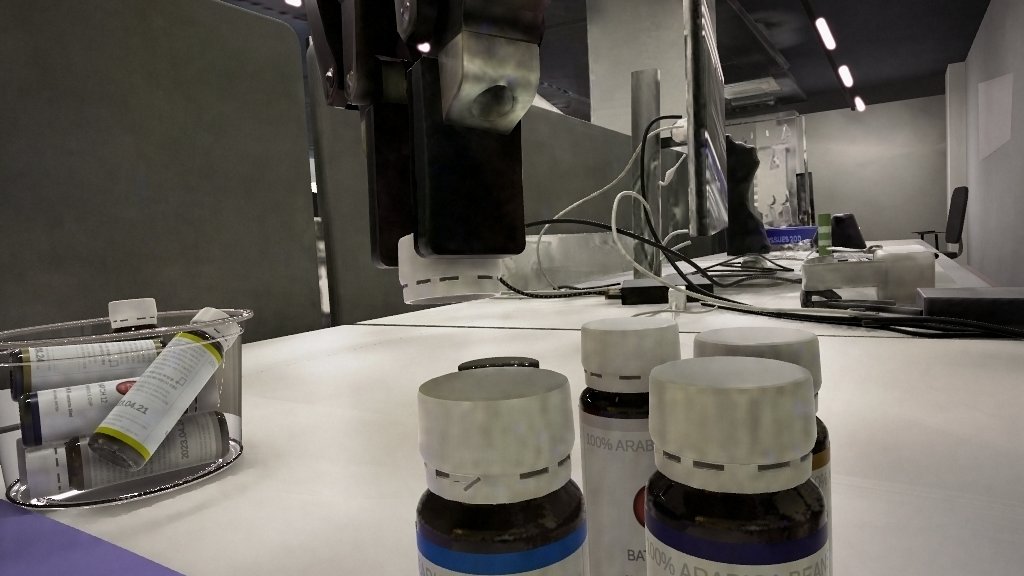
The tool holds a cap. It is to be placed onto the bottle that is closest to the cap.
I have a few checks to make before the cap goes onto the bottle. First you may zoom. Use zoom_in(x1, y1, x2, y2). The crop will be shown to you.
zoom_in(280, 150, 600, 470)
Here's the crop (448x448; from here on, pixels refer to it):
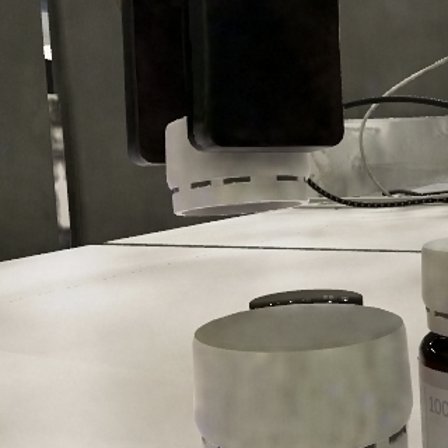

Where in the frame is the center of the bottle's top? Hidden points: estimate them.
(306, 299)

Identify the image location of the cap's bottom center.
(242, 208)

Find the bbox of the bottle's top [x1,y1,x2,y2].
[248, 289, 362, 311]

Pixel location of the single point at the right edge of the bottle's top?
(363, 295)

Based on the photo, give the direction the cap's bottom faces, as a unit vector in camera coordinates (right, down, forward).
[0.09, 0.99, -0.09]

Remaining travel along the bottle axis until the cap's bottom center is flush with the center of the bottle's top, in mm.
15.6 mm

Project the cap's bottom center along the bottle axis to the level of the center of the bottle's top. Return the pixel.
(248, 309)

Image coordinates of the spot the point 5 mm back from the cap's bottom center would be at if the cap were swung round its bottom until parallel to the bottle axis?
(240, 176)

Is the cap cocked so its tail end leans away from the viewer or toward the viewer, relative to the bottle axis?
Away

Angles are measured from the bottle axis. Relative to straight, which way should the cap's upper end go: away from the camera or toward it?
Its upper end should go toward the camera.

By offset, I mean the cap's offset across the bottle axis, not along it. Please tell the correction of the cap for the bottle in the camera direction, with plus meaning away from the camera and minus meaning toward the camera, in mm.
+4.9 mm

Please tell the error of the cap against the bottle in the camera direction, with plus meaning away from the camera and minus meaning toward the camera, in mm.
-4.9 mm
